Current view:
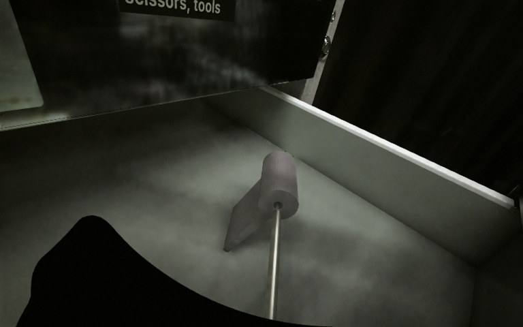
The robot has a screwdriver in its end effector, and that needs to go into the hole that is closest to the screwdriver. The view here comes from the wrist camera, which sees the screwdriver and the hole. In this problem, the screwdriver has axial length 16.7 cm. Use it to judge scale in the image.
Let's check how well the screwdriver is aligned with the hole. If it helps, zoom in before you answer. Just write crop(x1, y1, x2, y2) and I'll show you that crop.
crop(220, 190, 320, 290)
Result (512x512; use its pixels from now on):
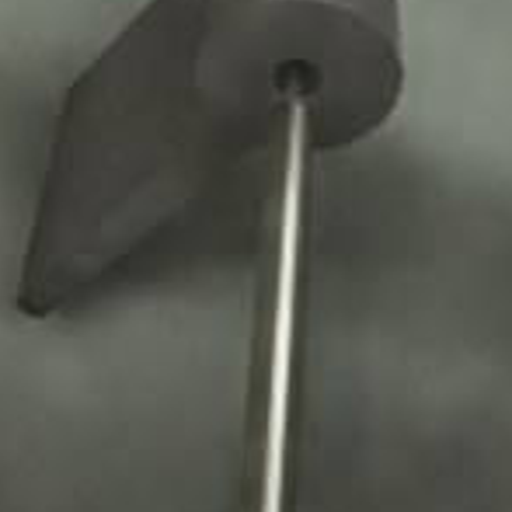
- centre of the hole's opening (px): [297, 79]
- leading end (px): [293, 111]
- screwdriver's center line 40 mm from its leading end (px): [271, 479]
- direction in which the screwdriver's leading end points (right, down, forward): [0.10, -0.57, 0.82]
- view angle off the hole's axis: 44°
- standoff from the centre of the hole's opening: 2.8 mm
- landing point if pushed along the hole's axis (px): [294, 92]

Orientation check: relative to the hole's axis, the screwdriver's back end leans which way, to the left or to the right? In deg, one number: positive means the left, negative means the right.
+1

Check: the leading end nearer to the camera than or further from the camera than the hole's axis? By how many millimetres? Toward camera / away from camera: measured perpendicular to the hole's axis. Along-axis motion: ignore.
further, 2.0 mm

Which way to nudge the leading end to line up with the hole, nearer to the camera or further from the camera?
nearer
